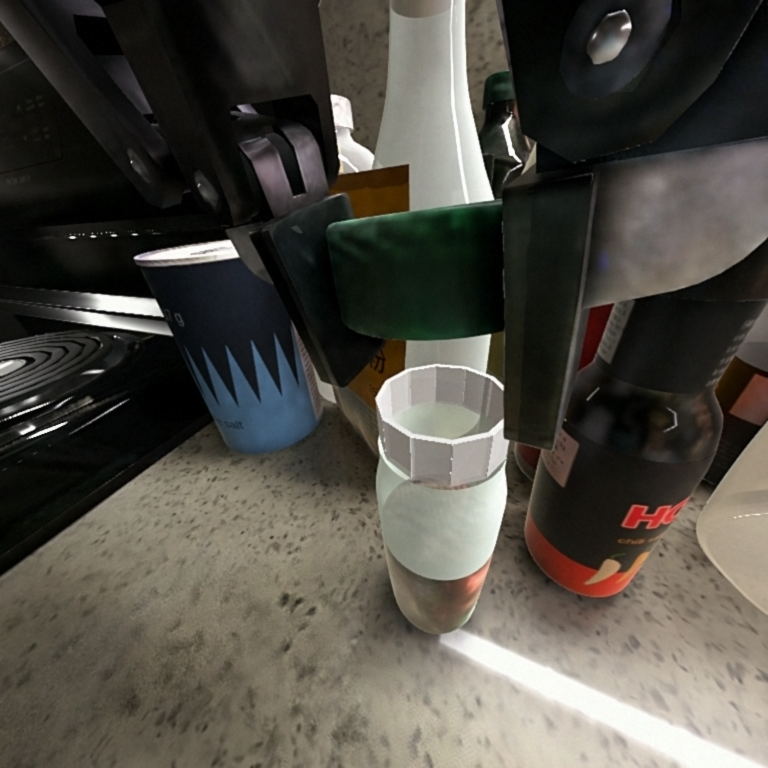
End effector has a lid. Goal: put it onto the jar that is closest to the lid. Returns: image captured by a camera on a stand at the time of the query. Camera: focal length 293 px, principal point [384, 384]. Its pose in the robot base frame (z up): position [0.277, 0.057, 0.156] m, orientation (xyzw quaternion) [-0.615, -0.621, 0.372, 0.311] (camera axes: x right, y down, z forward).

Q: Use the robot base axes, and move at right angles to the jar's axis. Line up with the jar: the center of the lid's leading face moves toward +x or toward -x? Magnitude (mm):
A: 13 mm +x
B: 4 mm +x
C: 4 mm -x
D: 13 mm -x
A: C

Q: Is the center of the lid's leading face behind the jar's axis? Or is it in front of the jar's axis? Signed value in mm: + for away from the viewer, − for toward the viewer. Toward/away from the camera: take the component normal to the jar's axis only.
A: -4

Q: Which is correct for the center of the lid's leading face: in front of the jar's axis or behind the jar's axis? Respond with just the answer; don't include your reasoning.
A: In front

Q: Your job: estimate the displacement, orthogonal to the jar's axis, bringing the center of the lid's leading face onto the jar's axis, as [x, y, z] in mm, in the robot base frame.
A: [-3.9, 1.9, 0.0]

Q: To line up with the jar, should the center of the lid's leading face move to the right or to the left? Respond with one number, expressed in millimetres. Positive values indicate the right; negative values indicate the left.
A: 1

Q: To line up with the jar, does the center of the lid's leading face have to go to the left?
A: No

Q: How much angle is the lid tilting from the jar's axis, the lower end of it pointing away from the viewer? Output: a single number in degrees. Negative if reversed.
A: -2

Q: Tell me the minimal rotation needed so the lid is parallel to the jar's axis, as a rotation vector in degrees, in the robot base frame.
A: [-3, 3, 0]

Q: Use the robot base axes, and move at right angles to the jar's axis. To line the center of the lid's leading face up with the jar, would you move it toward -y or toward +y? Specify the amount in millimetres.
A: +y, 2 mm

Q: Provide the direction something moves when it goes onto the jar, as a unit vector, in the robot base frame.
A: [0.00, 0.00, -1.00]
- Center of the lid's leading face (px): [439, 305]
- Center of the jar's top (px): [442, 396]
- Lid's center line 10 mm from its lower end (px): [438, 254]
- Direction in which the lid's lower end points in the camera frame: [0.12, 0.87, 0.48]
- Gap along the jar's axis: 26 mm
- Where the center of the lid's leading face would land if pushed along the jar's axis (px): [436, 405]
